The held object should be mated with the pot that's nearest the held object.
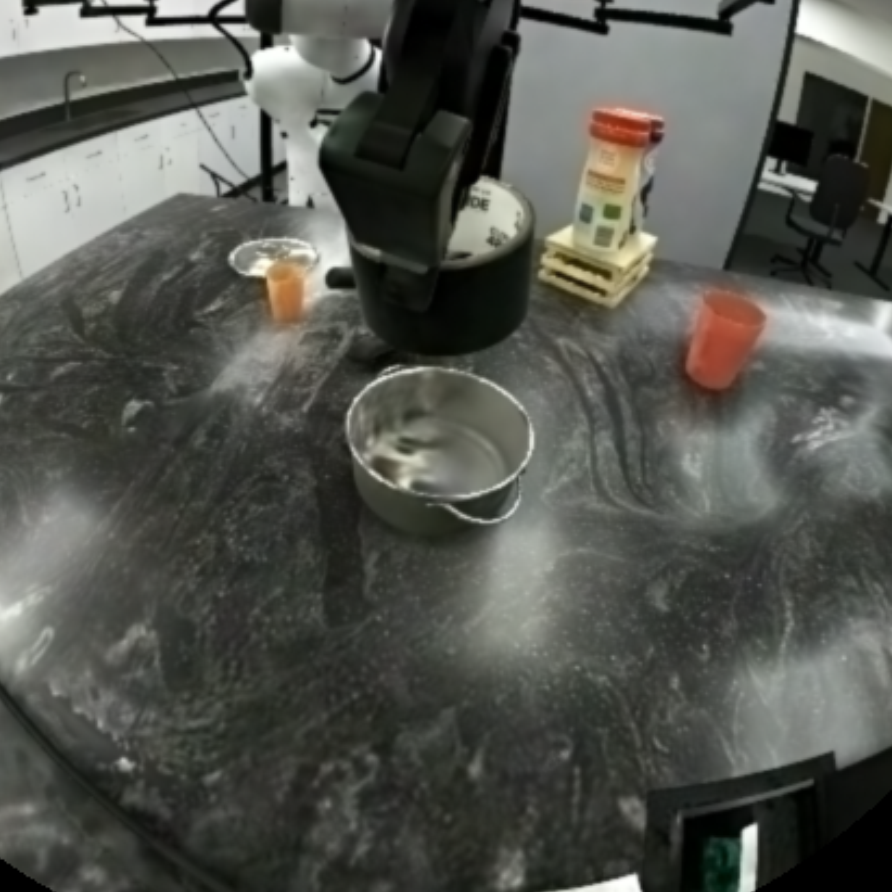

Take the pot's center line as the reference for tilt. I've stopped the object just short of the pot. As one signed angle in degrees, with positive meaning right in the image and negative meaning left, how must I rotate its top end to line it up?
7.3°
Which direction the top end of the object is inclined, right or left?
It is inclined to the left.
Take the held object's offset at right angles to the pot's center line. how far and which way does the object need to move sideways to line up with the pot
8 mm right
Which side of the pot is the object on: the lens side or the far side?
the lens side
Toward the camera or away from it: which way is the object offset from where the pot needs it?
Toward
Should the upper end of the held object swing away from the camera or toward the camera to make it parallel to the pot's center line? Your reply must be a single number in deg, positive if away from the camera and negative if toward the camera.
12.2
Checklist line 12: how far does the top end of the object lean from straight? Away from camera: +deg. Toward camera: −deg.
-12.2°
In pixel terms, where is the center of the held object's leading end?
(445, 294)
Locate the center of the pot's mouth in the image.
(441, 424)
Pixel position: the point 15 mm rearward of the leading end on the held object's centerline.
(443, 271)
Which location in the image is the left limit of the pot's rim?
(352, 411)
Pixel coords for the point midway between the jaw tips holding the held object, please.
(406, 288)
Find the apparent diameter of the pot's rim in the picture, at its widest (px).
181 px
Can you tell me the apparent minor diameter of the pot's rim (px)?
123 px
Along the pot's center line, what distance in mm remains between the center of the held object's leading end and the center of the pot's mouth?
101 mm
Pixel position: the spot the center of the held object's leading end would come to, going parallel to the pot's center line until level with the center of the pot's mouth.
(427, 435)
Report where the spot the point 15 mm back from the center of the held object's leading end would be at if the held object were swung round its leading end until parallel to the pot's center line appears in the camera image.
(448, 268)
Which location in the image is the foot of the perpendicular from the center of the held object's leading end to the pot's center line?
(460, 285)
